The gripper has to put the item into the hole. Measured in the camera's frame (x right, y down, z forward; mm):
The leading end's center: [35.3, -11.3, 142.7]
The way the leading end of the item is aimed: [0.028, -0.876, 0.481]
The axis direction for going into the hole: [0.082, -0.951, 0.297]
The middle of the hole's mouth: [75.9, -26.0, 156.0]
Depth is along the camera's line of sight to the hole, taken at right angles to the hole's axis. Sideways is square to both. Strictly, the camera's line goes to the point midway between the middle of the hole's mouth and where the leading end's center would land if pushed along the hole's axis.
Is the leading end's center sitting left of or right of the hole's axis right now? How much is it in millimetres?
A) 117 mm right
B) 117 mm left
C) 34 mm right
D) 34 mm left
D

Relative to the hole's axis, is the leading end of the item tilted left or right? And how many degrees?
left, 7°

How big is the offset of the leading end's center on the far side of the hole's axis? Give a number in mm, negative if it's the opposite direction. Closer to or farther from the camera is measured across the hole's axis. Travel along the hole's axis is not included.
-21

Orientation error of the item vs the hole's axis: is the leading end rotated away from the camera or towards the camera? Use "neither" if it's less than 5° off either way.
away
